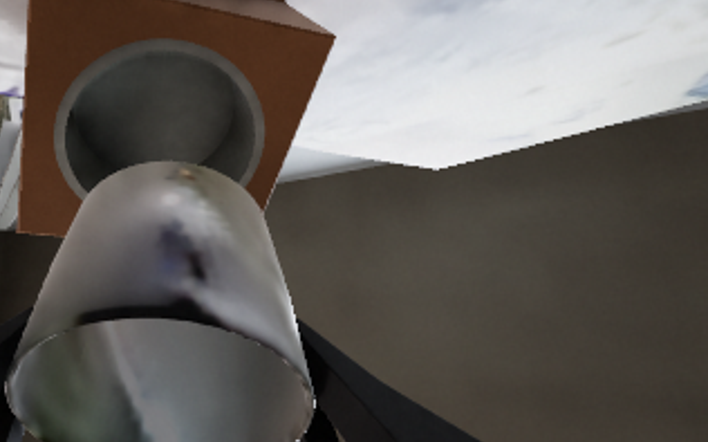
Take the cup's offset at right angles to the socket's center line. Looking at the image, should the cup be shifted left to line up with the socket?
No
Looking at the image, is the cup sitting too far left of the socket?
Yes
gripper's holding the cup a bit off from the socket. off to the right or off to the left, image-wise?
to the left
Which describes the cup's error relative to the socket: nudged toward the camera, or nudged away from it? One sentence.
It's nudged away from the camera.
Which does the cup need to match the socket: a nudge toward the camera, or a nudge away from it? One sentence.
It needs a nudge toward the camera.
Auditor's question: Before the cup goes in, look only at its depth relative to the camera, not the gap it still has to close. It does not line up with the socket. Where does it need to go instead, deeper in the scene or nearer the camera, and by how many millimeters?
Nearer the camera, 13.8 mm
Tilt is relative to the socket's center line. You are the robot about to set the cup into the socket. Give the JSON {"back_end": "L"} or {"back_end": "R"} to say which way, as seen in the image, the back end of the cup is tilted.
{"back_end": "L"}
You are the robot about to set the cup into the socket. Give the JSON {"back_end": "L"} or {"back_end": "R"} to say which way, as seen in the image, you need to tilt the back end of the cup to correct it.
{"back_end": "R"}
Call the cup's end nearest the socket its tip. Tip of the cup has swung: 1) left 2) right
2
